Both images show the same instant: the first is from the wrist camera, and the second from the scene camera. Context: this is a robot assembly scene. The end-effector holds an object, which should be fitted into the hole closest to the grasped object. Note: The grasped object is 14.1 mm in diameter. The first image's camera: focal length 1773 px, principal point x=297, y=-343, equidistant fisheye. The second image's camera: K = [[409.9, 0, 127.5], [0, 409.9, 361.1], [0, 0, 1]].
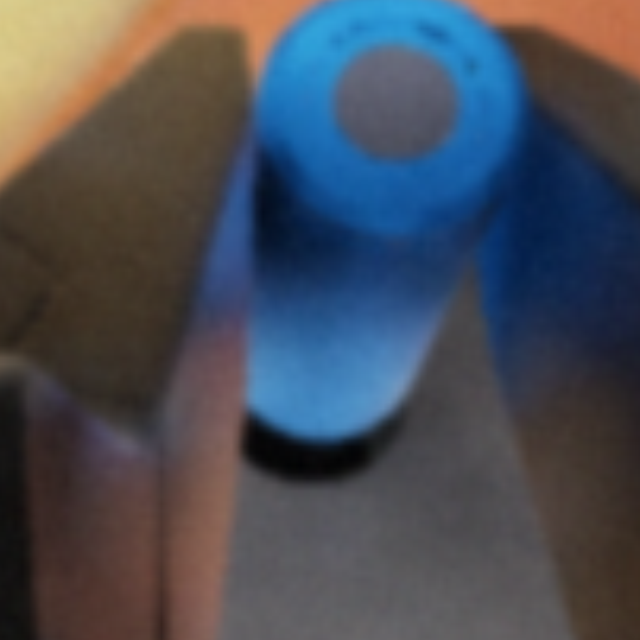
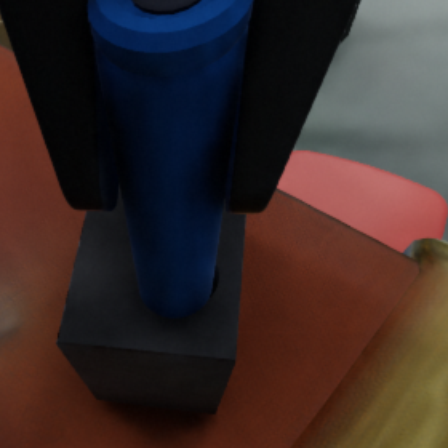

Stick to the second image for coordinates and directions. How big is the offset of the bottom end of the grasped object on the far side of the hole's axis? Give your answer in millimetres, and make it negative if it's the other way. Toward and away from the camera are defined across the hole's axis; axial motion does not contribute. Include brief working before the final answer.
The second image: bottom at x=175, y=287, hole at x=181, y=276
The first image: bottom at x=320, y=353, hole at x=309, y=389
Let g be the gap along the axis, d the offset away from the second image's camera, and s the offset to the right in the second image
s ≈ -1.1 mm
In the second image it looks -2.2 mm out along the axis: 0.52 g + 0.85 d + 0.01 s = -2.2
In the first image it looks 2.9 mm out along the axis: 0.25 g - 0.9 d - 0.35 s = 2.9
Solving: g = 0.2 mm, d = -2.7 mm
Final answer: -2.7
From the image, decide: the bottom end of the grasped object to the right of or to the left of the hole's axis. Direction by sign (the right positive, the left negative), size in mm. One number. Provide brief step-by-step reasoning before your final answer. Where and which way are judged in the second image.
Bottom at x=175, y=287, hole at x=181, y=276
Gap along the axis ≈ 0.2 mm
Pushed straight in, it lands at x=175, y=288
Its miss has a component of 5.8 px to the left
Scale that way ≈ 5.07 px/mm
Offset = 5.8 / 5.07 = 1.1 mm
Final answer: -1.1
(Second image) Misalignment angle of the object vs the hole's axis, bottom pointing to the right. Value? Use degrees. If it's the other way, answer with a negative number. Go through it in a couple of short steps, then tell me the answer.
Bottom at x=175, y=287
30 mm back along its center line: x=172, y=169
If it were straight, that would be at x=173, y=169
The difference has a component of 1.2 px to the left
At about 7.82 px/mm, that's 1.2 / 7.82 = 0.2 mm
Its rear end leans asin(0.2 / 30) = 0° that way
Final answer: 0
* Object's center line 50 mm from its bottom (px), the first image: x=396, y=99
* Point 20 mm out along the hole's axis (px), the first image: x=329, y=317
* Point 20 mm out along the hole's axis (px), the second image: x=182, y=206
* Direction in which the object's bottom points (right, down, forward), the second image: [0.12, 0.34, 0.93]
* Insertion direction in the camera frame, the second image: [0.11, 0.34, 0.93]
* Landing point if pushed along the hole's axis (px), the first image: x=320, y=354
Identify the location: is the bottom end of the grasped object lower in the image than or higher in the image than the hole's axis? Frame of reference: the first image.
Higher
